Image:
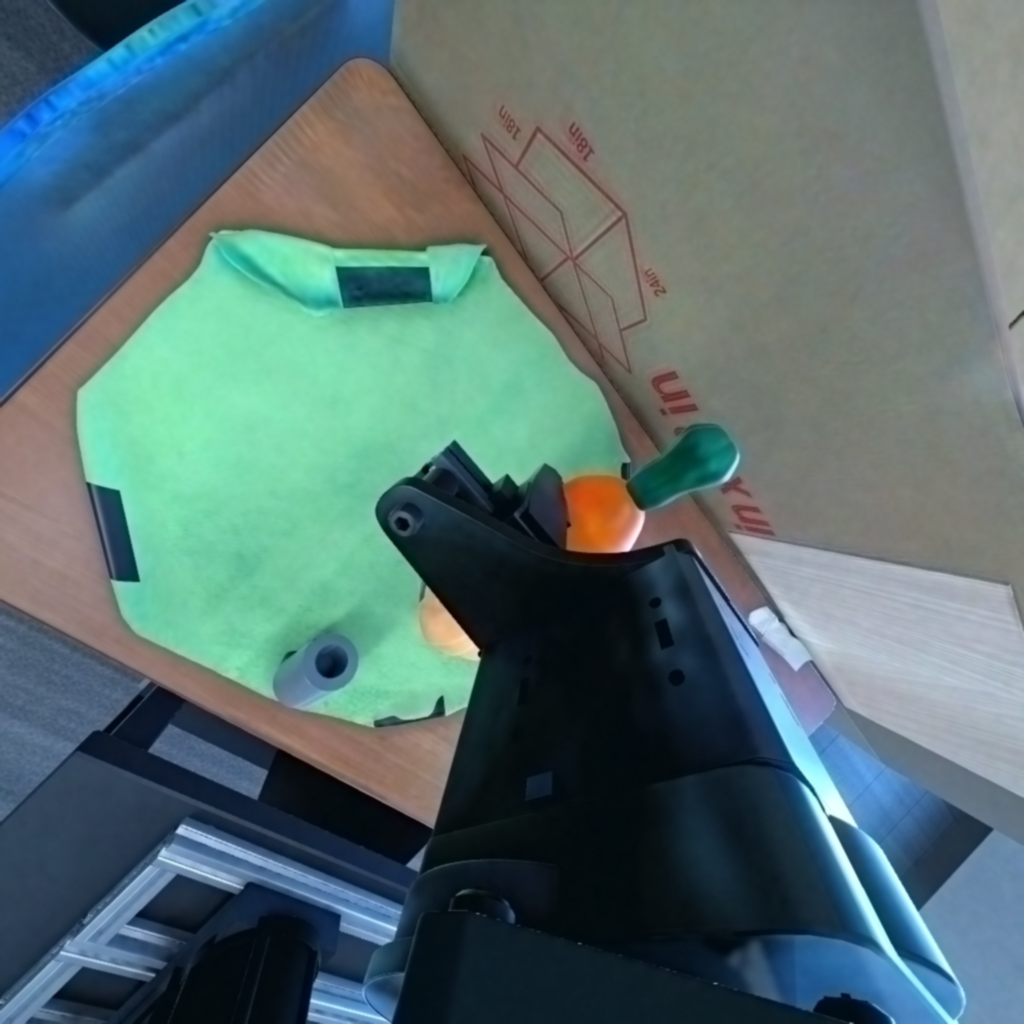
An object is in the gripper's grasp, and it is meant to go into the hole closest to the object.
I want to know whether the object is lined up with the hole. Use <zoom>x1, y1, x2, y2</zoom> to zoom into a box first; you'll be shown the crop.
<zoom>260, 550, 480, 770</zoom>
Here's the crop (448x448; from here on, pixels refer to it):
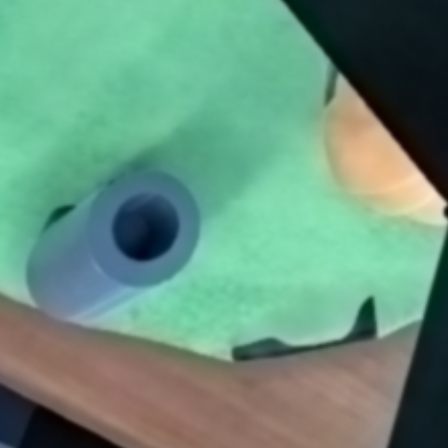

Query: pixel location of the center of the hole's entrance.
(146, 226)

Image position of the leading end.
(371, 105)

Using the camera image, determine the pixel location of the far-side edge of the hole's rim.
(175, 208)

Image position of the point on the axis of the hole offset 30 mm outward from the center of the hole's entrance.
(199, 193)

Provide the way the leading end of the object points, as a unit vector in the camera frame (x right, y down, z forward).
[-0.71, 0.49, 0.51]

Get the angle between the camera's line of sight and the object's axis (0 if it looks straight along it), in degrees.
43 degrees

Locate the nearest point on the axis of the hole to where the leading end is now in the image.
(355, 97)

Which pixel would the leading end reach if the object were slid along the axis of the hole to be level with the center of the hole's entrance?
(161, 231)

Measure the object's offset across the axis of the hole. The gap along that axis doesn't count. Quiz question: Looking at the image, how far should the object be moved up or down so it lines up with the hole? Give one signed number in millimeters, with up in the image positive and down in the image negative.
+3 mm

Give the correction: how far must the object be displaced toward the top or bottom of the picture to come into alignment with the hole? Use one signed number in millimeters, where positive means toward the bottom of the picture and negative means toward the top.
-3 mm

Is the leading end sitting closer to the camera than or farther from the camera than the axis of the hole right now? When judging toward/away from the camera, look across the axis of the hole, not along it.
farther

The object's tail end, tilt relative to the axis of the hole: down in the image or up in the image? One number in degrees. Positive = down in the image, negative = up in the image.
0

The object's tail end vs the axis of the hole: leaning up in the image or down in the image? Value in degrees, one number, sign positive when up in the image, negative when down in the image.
0
